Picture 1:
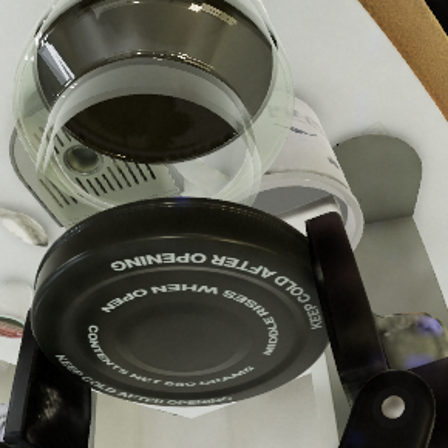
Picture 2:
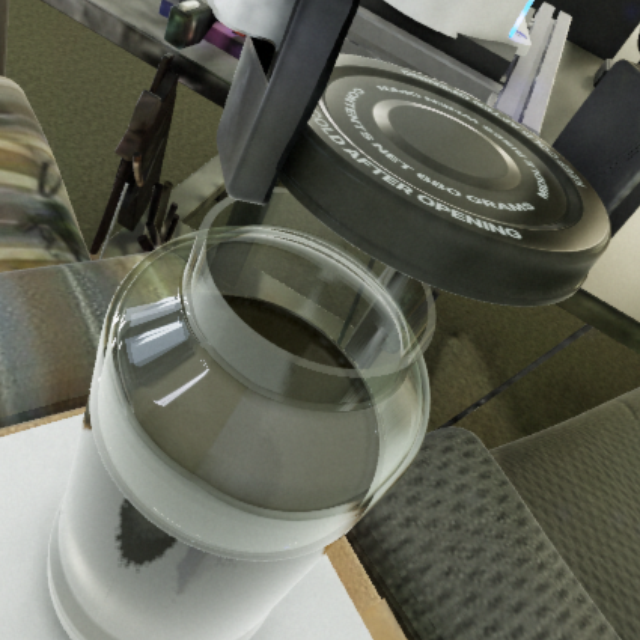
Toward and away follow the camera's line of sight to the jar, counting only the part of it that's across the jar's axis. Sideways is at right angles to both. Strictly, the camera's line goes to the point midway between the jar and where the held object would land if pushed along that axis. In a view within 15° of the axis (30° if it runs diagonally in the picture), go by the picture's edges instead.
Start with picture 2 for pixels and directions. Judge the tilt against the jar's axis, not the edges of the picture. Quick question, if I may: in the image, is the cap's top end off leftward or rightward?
It is off 2° leftward.
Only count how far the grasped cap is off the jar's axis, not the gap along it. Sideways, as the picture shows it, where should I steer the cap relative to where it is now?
Further left
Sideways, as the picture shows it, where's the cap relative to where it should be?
Too far right
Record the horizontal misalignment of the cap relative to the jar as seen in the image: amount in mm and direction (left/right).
9.3 mm right
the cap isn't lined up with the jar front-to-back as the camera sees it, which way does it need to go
back, away from the camera
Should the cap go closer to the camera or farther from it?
Farther
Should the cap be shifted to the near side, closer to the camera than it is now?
No
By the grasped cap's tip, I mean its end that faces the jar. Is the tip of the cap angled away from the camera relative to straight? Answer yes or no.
no
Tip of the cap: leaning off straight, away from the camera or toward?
Toward
